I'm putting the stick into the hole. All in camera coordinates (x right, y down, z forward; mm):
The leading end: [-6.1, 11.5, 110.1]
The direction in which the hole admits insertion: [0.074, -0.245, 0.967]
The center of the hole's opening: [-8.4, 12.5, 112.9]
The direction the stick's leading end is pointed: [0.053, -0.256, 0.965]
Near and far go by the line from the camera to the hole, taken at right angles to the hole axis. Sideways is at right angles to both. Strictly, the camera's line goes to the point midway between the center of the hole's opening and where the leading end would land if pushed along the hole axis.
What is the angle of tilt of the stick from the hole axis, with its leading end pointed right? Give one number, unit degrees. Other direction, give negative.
-1
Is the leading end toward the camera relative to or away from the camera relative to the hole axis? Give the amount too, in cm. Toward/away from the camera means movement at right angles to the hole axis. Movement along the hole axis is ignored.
0.24 cm toward
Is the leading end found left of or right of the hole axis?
right
